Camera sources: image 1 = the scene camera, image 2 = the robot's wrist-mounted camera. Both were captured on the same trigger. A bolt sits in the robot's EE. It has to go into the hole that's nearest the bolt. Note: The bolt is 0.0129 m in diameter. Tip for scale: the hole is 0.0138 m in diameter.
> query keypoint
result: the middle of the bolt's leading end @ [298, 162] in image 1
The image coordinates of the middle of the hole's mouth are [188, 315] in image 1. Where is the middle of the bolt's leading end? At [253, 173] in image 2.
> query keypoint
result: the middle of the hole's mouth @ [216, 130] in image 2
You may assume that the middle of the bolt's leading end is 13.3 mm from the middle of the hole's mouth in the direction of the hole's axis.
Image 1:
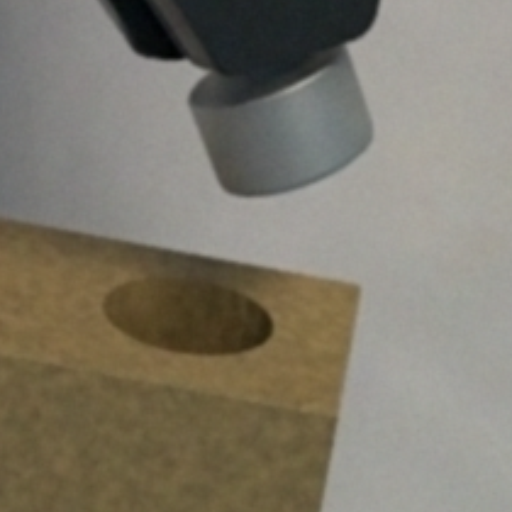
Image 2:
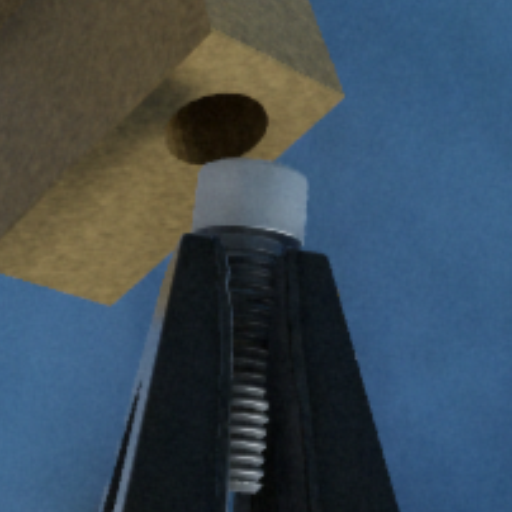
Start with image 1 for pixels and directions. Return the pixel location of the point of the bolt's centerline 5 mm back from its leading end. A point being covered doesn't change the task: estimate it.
[277, 104]
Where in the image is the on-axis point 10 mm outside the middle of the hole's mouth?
[205, 200]
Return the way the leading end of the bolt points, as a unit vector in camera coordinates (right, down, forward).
[0.33, 0.82, 0.46]
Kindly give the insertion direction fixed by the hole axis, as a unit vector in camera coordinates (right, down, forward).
[-0.16, 0.86, 0.49]
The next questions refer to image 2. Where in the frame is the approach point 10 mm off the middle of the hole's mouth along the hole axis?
[231, 191]
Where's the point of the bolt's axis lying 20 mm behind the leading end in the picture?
[236, 354]
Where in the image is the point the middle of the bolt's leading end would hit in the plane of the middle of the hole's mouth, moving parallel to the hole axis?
[231, 91]
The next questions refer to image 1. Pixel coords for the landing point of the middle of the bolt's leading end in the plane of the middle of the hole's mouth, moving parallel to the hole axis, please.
[273, 314]
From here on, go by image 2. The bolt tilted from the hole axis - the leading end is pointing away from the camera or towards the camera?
Towards
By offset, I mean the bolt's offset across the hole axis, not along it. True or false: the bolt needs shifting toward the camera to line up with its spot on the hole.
False
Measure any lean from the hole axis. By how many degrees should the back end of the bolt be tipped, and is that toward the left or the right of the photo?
20°, toward the right.
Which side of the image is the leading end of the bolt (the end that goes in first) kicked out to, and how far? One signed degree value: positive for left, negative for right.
-20°
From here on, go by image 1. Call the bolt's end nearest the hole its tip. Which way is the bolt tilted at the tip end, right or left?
Right
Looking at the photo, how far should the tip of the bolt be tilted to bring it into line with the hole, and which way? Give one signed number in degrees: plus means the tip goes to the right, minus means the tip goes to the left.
-28°
